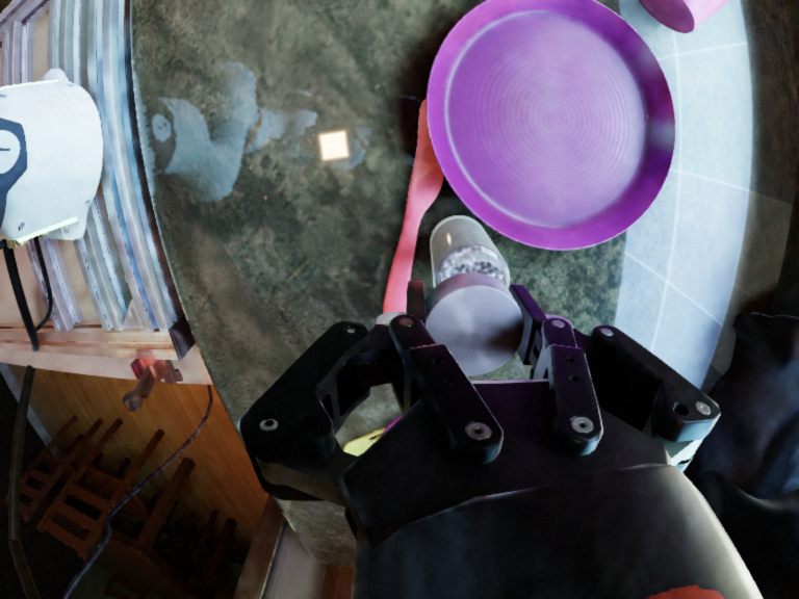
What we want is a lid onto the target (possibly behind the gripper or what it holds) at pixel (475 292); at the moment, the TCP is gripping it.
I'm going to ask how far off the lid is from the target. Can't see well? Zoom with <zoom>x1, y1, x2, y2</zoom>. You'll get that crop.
<zoom>360, 190, 560, 390</zoom>
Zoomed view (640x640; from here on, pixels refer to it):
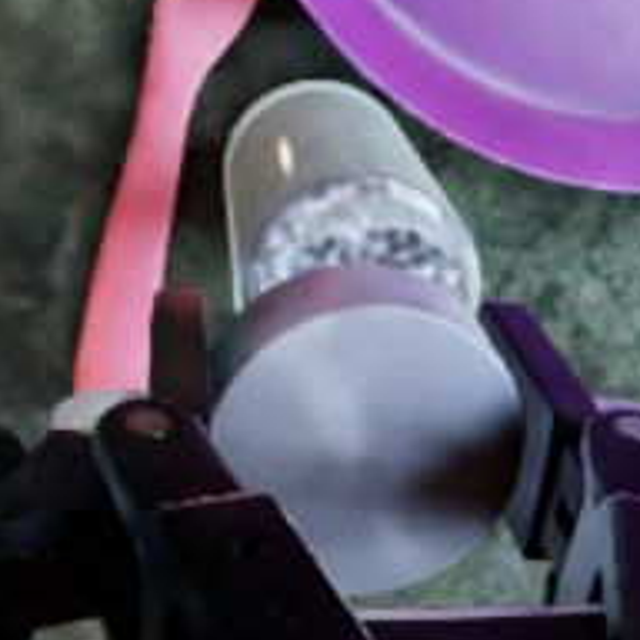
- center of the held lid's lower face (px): (348, 408)
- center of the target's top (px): (370, 326)
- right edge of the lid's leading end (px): (495, 361)
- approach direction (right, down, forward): [0.05, -0.43, 0.90]
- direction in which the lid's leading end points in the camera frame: [0.02, -0.41, 0.91]
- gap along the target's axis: 26.2 mm
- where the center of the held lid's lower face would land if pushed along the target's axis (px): (329, 330)
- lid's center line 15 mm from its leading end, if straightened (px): (362, 463)
